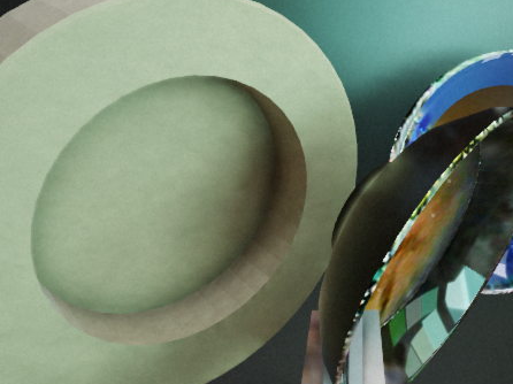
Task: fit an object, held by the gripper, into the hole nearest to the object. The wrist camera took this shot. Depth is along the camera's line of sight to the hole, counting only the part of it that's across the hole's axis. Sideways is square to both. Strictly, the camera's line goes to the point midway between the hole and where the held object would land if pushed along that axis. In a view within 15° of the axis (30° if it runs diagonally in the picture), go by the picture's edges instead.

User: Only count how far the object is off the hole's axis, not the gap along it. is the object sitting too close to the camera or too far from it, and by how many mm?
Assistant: too far from the camera, 26.7 mm
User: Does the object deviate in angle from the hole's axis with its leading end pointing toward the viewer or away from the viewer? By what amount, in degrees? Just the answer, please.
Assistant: 17 degrees toward
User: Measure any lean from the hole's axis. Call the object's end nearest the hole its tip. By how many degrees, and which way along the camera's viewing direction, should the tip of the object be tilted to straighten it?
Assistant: 17° away from the camera
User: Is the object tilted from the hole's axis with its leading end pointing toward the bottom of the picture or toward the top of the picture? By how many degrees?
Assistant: 1 degree up
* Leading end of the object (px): [368, 210]
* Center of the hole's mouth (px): [189, 216]
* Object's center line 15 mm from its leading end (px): [414, 240]
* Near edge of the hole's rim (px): [65, 144]
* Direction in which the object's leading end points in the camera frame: [-0.76, -0.46, 0.45]
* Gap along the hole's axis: 25.1 mm
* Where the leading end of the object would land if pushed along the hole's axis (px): [311, 177]
